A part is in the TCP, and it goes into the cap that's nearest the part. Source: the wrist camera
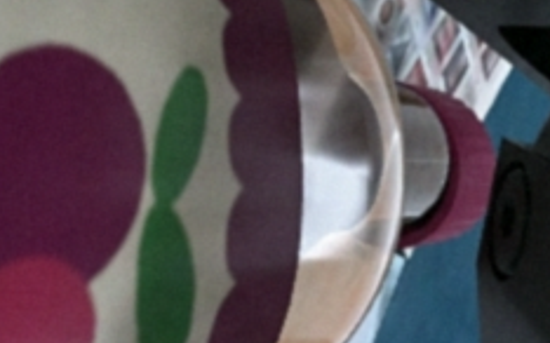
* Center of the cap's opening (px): (382,161)
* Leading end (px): (382,152)
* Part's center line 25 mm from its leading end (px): (313,152)
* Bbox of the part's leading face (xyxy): [322, 82, 449, 225]
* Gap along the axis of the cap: 4 mm
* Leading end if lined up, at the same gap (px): (372,162)
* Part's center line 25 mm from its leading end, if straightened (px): (307,152)
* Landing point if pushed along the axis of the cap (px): (393,152)
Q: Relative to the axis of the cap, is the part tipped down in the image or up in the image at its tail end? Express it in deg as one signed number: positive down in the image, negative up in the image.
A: +0.1
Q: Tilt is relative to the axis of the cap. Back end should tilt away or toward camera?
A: away
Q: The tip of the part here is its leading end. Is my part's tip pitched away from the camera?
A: Yes.
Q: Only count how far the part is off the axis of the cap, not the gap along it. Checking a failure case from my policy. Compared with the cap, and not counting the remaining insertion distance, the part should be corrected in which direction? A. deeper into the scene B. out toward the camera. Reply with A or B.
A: A
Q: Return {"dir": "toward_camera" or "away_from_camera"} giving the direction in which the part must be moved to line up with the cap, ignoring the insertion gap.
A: {"dir": "away_from_camera"}
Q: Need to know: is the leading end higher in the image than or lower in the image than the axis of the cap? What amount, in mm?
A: 2 mm higher
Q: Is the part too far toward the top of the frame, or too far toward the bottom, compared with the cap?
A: Too far toward the top
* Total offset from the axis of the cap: 3 mm
